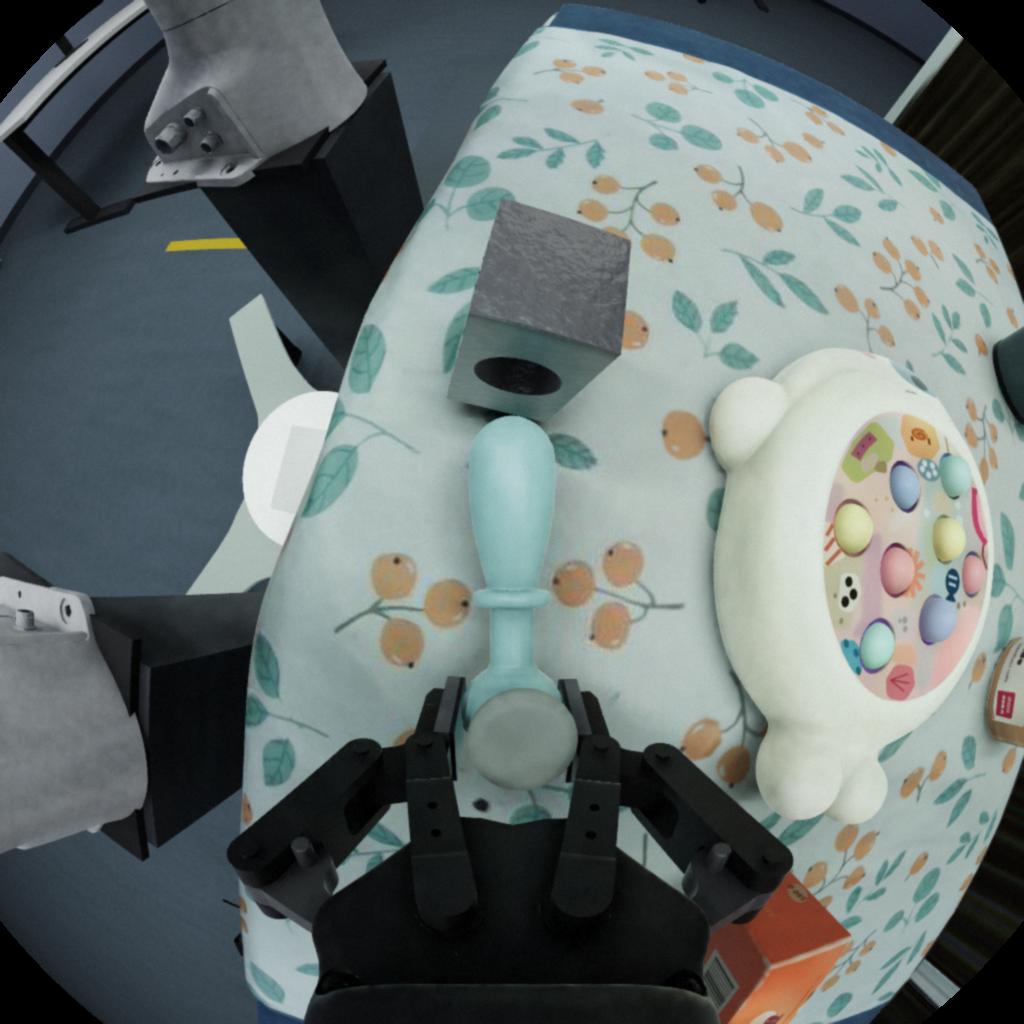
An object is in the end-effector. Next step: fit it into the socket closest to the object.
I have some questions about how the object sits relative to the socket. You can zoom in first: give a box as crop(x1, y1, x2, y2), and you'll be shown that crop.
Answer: crop(280, 300, 700, 720)
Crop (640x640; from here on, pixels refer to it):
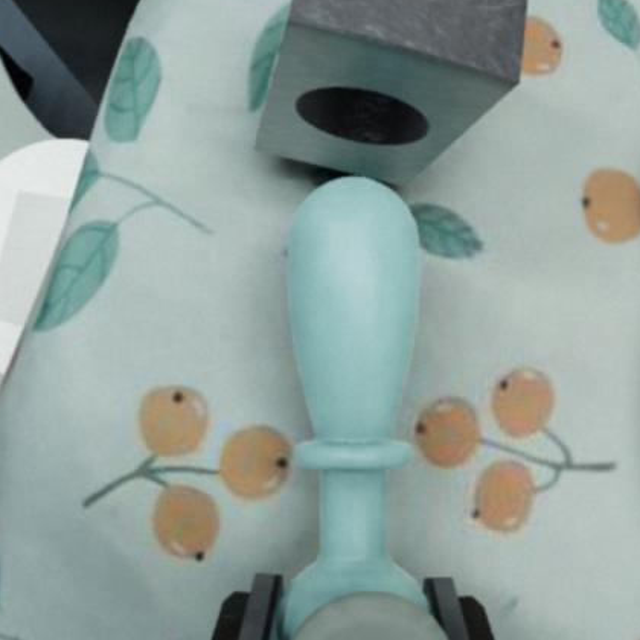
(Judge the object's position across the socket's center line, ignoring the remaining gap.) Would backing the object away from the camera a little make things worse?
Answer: Yes
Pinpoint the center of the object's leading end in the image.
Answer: x=353, y=179
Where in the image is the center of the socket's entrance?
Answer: x=362, y=118
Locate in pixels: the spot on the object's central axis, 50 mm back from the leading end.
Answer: x=352, y=381
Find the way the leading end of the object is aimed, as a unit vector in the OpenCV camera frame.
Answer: [0.01, -0.99, 0.13]
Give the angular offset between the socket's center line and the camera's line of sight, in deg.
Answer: 66 degrees
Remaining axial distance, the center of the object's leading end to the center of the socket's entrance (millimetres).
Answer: 13.1 mm
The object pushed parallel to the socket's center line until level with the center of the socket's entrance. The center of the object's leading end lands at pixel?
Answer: x=363, y=132
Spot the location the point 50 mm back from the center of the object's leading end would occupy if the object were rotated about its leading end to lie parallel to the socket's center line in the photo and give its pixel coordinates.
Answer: x=316, y=378
